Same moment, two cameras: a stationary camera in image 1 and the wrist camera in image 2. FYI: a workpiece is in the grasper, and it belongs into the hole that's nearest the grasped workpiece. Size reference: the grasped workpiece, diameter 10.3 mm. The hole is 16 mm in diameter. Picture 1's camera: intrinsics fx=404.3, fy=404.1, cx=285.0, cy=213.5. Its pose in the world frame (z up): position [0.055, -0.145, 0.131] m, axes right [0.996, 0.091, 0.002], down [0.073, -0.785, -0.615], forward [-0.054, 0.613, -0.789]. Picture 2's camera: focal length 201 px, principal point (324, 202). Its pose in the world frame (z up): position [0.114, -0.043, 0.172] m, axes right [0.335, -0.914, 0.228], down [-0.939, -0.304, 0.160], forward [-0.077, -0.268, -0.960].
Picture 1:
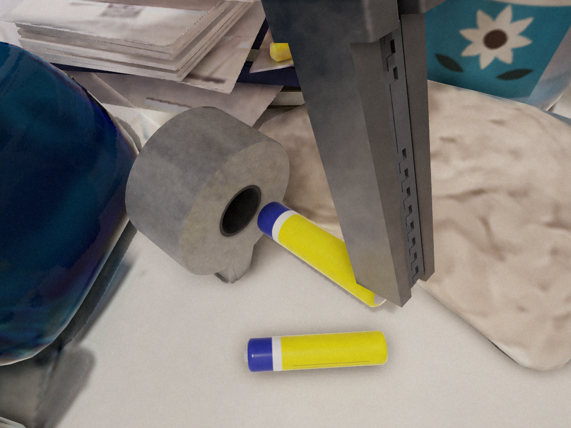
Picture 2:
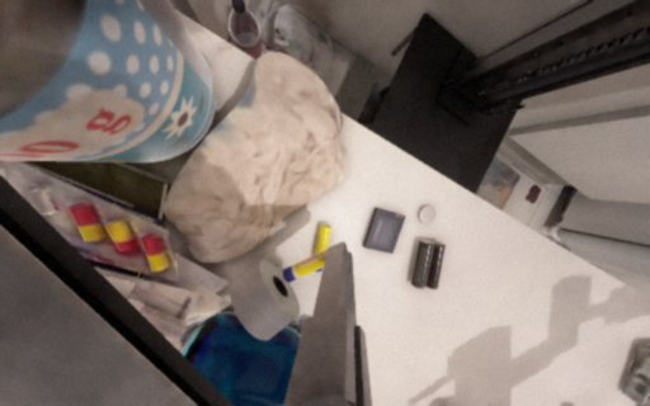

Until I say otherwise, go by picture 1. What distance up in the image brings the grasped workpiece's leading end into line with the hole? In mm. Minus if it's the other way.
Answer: -3.6

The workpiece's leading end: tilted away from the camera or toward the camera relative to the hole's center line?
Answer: Away

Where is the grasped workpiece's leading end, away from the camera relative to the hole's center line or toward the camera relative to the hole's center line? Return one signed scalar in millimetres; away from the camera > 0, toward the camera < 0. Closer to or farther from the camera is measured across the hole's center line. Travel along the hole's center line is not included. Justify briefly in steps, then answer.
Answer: Picture 1: leading end at (266, 214), hole at (241, 211)
Picture 2: leading end at (284, 276), hole at (280, 286)
Let g be the gap along the axis, d the offset away from picture 1's camera, and s the offset downward in picture 1
s ≈ -3.6 mm
In picture 1 it looks 6.7 mm out along the axis: 0.88 g + 0.48 d + 0.01 s = 6.7
In picture 2 it looks -3.6 mm across the axis (down is positive): -0.82 d + 0.58 s = -3.6
Solving: g = 6.6 mm, d = 1.8 mm
Final answer: 1.8
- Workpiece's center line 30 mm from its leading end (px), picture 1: (340, 261)
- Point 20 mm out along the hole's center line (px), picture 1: (292, 246)
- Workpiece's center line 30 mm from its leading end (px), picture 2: (321, 259)
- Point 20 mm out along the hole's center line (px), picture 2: (302, 268)
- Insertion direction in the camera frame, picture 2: [-0.79, 0.60, -0.09]
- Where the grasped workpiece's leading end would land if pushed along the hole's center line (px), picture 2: (277, 282)
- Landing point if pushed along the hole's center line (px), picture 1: (250, 203)
